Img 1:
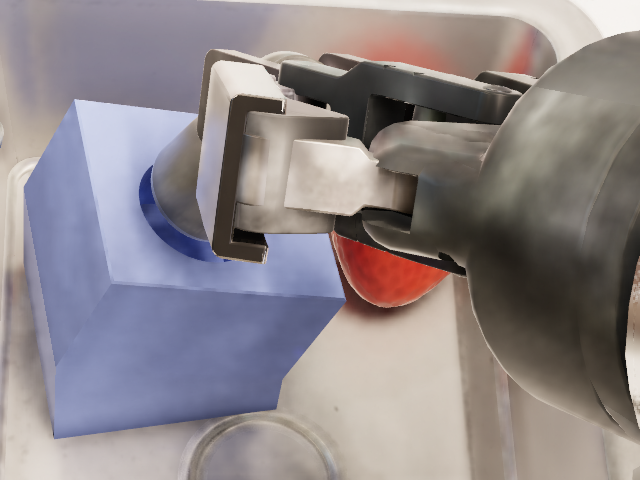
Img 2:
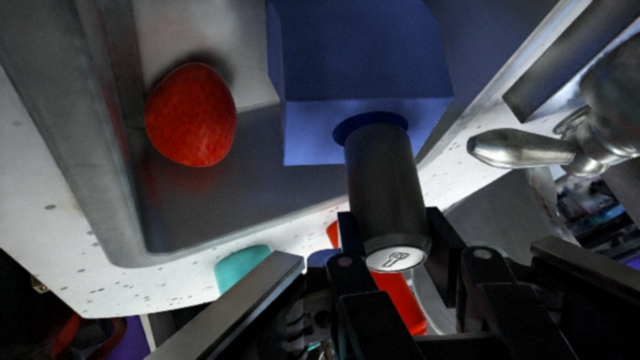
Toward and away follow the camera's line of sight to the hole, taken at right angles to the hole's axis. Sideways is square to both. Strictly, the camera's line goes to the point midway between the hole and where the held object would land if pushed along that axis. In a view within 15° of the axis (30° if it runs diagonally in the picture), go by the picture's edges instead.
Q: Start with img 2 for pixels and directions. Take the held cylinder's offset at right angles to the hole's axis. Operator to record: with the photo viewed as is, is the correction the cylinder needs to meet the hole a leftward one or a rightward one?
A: Leftward
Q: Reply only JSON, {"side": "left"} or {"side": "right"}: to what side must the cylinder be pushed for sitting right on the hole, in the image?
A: {"side": "left"}
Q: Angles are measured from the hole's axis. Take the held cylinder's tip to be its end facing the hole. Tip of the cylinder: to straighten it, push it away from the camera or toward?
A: Toward
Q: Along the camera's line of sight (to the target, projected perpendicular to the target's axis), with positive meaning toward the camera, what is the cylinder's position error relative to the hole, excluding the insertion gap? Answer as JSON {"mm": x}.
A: {"mm": -1.7}
